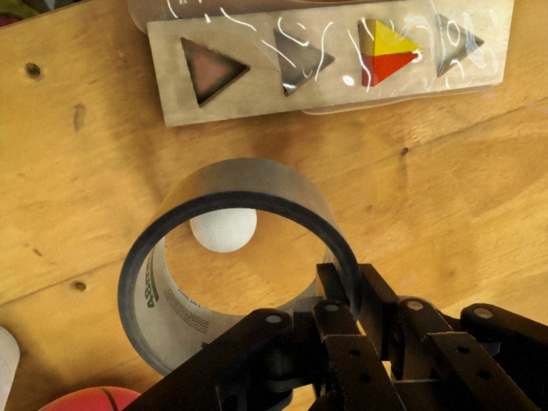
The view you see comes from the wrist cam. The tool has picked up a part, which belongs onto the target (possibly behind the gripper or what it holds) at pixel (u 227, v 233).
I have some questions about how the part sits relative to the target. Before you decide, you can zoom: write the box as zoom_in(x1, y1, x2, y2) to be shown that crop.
zoom_in(80, 100, 340, 360)
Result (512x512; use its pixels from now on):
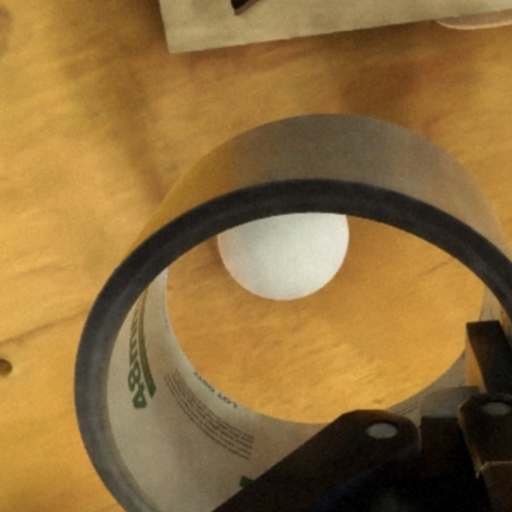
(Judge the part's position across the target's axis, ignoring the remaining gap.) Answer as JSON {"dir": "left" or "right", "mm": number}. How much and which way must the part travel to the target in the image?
{"dir": "left", "mm": 5.7}
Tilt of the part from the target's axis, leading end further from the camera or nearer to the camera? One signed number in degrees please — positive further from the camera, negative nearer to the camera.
5
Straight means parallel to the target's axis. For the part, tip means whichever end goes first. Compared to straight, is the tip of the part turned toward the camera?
No
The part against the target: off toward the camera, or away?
toward the camera
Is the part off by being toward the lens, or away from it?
Toward the lens, 6.5 mm.
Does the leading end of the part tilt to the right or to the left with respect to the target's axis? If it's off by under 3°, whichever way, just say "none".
Right
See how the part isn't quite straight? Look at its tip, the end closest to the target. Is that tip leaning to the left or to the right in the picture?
Right
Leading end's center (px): (323, 289)
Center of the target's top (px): (291, 262)
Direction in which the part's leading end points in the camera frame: [-0.02, -0.34, 0.94]
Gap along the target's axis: 32.1 mm
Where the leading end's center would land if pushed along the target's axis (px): (304, 236)
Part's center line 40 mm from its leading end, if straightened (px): (356, 381)
